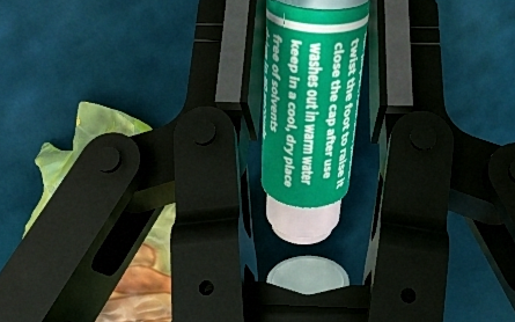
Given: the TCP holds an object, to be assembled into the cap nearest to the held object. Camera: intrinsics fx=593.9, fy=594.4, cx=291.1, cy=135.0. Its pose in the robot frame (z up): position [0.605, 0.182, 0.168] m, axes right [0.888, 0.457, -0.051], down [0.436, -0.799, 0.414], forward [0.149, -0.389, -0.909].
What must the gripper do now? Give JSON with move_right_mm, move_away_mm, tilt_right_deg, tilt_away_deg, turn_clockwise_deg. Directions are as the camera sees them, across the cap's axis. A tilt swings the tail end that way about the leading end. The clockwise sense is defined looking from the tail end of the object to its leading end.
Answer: {"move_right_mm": 1.4, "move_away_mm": -2.4, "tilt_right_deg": -4, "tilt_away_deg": 6, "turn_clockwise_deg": 0}

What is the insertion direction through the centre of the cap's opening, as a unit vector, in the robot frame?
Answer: [0.48, -0.88, 0.00]

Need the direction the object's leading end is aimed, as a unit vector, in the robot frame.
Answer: [0.41, -0.91, -0.10]

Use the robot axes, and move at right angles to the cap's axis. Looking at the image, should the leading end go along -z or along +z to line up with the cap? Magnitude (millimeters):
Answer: +z, 2.3 mm

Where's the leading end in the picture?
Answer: (302, 224)

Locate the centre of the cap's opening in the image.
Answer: (307, 279)

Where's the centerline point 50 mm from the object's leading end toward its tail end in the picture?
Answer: (312, 77)

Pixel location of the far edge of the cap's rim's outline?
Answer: (307, 258)

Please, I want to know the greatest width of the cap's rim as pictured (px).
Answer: 71 px

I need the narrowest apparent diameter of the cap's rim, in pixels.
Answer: 45 px

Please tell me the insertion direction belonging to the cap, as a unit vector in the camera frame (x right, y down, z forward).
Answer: [0.03, 0.91, 0.41]

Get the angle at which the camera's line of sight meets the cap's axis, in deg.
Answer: 52°

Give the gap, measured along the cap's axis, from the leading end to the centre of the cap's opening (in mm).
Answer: 19.2 mm

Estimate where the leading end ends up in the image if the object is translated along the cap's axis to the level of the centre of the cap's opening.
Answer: (303, 275)
